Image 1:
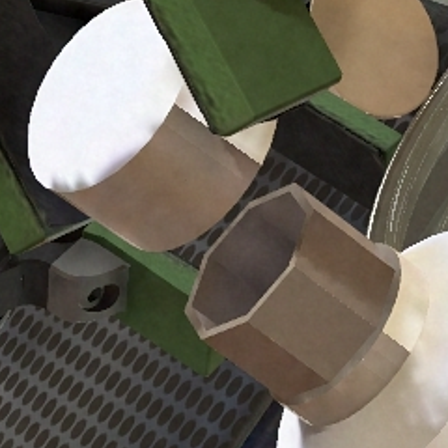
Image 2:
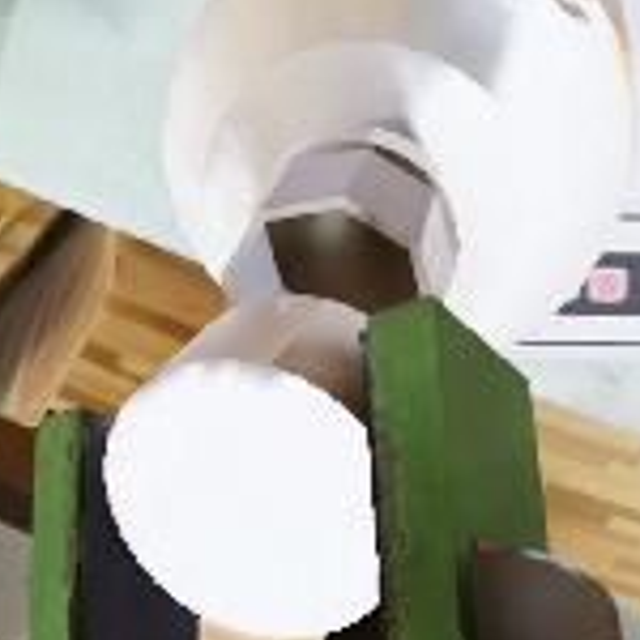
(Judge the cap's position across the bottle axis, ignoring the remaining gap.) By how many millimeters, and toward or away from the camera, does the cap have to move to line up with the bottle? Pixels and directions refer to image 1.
3.9 mm toward the camera.
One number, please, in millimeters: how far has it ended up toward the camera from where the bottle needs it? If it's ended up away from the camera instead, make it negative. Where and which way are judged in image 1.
-3.9 mm
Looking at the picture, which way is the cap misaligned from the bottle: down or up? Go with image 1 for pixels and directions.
Up
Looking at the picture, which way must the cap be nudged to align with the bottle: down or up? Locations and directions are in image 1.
Down
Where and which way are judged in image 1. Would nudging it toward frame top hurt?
Yes
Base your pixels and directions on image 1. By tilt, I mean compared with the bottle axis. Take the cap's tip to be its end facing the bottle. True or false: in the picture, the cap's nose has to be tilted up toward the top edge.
False
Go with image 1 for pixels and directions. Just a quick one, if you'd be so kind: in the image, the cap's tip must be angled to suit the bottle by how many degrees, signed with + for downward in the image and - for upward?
+2°
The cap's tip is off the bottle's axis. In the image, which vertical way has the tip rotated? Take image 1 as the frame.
Up
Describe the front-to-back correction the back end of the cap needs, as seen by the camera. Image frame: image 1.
Leaning away from the camera
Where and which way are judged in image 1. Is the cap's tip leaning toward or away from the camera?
It's leaning away from the camera.
